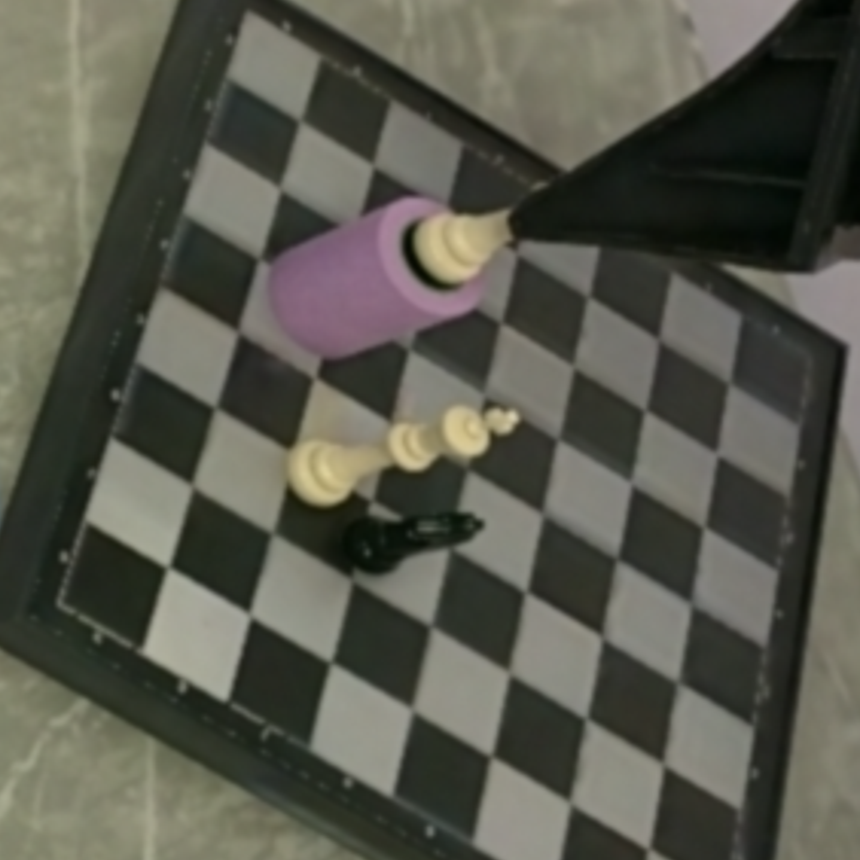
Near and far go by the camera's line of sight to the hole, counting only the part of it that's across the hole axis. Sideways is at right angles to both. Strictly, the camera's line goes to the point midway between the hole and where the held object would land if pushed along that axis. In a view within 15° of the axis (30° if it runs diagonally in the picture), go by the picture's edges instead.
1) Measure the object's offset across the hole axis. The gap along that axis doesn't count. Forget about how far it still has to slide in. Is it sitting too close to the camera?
No
